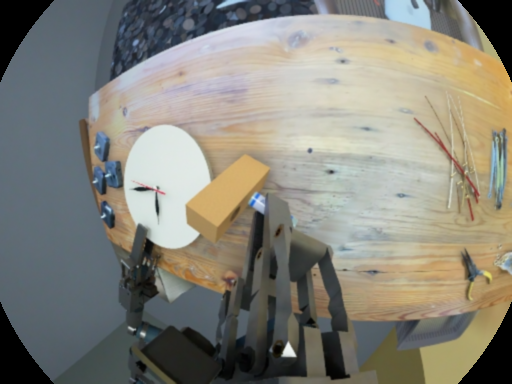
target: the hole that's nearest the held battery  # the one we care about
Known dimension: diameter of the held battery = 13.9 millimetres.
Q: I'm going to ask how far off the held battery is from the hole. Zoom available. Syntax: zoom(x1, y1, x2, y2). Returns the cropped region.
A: zoom(200, 160, 300, 260)
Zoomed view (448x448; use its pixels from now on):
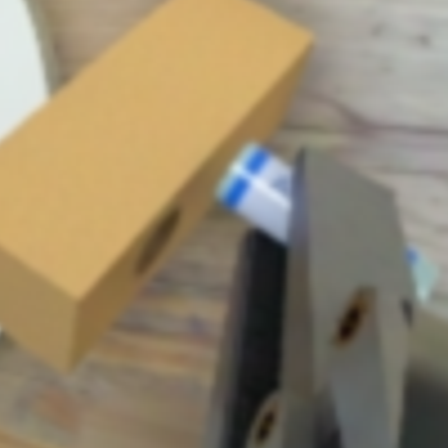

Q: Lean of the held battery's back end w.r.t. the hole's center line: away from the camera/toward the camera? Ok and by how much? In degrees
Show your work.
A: If it were straight, the held battery would be seen about 79° from end-on
It's seen about 86° from end-on
Its back end leans 86 - 79 = 7° away from the camera, so its leading end points toward the camera
Final answer: 7° away

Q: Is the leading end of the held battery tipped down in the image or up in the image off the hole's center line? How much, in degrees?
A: 2° up

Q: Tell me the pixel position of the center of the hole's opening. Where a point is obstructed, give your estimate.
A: [158, 241]

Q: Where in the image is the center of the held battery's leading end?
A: [232, 168]

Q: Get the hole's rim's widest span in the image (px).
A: 75

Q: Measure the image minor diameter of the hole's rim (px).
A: 16

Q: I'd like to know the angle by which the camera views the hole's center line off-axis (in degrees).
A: 78

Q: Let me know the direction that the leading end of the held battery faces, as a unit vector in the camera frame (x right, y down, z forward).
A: [-0.83, -0.55, 0.08]

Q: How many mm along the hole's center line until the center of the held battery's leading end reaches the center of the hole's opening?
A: 6.8 mm

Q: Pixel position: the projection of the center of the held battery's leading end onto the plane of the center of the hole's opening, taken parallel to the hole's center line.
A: [205, 152]
